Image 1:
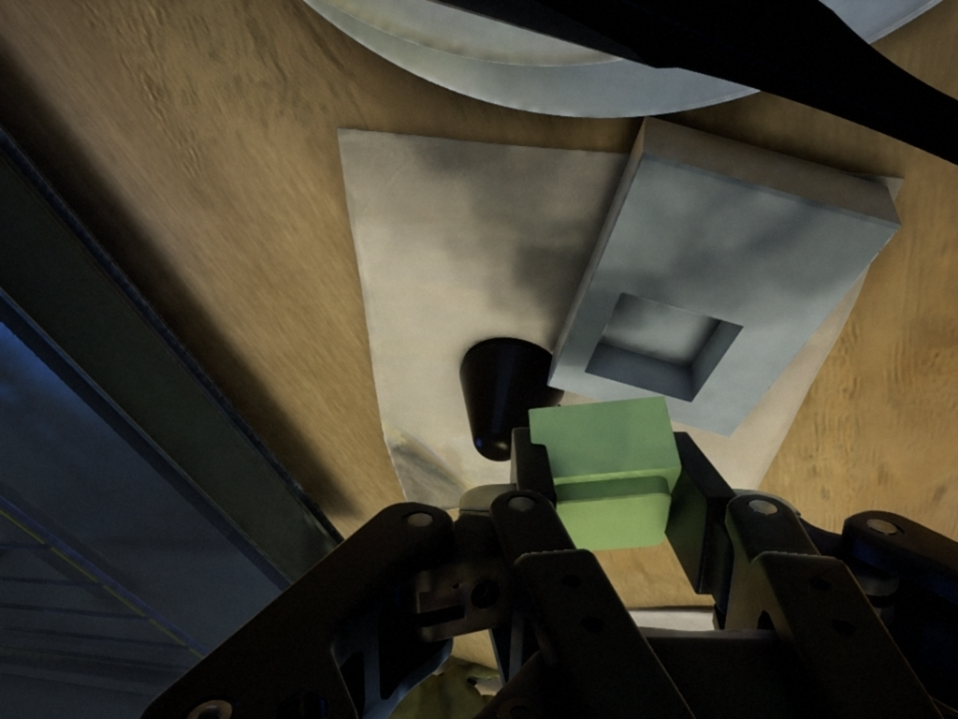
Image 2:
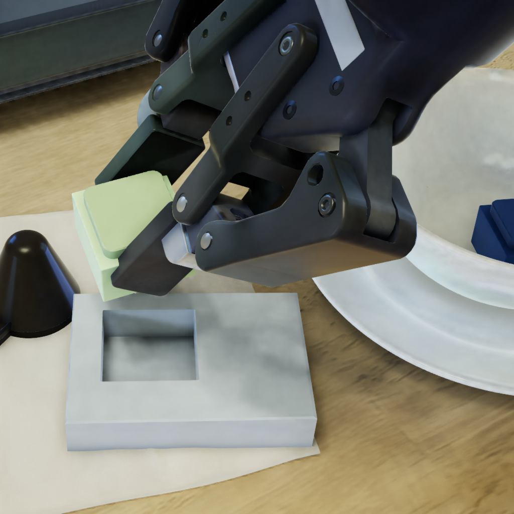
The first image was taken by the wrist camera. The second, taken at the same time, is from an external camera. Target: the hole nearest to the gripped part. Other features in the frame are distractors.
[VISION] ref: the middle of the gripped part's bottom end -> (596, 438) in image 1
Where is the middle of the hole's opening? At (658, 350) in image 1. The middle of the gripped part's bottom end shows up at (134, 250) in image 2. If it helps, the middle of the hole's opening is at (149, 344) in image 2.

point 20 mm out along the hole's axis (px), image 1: (656, 405)
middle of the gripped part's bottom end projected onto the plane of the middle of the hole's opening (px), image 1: (606, 349)
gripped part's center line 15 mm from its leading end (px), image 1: (604, 491)
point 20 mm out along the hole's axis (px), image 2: (149, 304)
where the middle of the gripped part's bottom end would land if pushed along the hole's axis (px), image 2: (135, 316)

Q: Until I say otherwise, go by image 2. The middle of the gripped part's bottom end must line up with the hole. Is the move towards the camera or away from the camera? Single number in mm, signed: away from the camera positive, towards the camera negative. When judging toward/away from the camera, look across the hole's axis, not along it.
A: -13

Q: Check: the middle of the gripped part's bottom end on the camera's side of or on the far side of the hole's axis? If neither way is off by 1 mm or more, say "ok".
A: far side

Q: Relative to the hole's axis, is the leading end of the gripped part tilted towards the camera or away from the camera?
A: away
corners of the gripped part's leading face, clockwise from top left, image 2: (75, 226), (163, 202), (195, 275), (103, 302)
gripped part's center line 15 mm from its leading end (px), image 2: (133, 225)

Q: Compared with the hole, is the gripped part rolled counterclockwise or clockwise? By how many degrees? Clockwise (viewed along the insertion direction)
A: 18° counterclockwise
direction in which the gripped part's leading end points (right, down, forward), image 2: [-0.08, 0.55, 0.83]
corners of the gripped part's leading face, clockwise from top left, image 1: (528, 408), (664, 395), (656, 465), (538, 475)

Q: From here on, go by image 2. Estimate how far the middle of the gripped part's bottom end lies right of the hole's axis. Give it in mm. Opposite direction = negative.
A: -5

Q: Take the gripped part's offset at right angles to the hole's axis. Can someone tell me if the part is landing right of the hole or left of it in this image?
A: It's landing left of it.
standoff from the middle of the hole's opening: 32 mm

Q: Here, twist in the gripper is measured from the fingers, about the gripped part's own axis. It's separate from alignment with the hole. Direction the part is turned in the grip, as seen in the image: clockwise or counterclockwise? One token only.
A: counterclockwise

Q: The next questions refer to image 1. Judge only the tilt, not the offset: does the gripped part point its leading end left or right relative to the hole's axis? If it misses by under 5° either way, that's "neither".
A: left

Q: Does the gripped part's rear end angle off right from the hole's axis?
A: yes
